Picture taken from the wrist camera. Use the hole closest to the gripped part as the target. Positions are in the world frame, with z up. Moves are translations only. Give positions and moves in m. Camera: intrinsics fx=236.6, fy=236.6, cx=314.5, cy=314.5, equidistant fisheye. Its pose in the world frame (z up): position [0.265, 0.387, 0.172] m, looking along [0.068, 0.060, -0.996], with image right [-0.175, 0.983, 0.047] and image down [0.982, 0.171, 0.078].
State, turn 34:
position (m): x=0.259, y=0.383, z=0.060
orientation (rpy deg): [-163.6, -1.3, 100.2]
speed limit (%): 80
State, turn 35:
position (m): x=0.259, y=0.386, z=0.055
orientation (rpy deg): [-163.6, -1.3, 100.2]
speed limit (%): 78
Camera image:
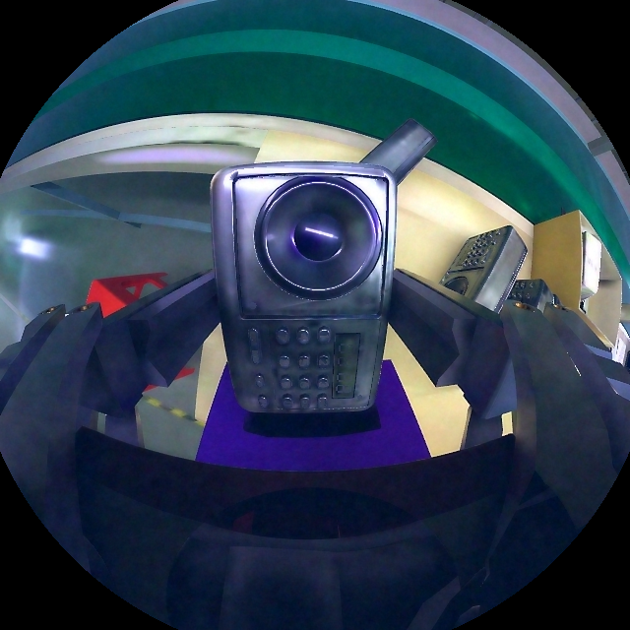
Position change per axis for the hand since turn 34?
x=0.000, y=0.003, z=-0.005

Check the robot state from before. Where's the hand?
x=0.259, y=0.386, z=0.055

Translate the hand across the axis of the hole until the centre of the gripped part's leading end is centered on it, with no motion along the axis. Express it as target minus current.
x=0.002, y=0.004, z=0.005
